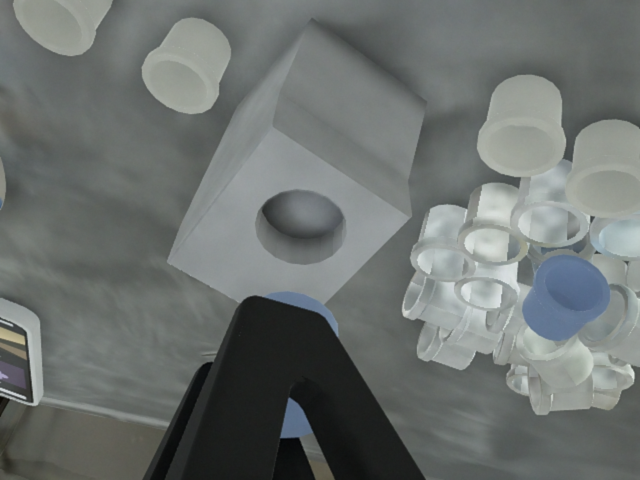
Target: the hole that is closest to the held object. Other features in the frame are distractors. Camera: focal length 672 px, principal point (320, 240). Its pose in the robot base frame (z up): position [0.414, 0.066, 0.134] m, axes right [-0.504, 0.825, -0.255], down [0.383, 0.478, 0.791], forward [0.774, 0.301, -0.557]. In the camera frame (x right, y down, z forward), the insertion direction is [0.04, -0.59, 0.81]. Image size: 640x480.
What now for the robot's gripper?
Tilt the held object's back end 6° right, pivoting on its leading end. Shift the held object 3.6 mm away from the camera. Then push it straight in.
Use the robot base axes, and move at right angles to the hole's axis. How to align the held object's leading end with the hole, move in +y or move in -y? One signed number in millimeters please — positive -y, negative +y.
-1.1
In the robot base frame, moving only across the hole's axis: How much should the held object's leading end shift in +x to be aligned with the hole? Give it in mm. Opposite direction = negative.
3.2
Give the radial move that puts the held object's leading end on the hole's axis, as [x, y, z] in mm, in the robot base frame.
[3.2, 1.1, 1.3]
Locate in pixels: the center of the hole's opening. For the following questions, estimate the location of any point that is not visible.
(300, 228)
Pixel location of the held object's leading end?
(292, 326)
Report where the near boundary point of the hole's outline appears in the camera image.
(305, 189)
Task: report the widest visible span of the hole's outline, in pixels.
93 px
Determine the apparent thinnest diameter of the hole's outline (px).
74 px
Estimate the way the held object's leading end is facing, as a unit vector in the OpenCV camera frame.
[0.15, -0.57, 0.81]
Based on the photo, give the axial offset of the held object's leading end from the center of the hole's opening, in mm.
35.4 mm
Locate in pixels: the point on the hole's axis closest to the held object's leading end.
(287, 339)
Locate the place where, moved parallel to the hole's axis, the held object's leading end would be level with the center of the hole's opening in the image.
(304, 215)
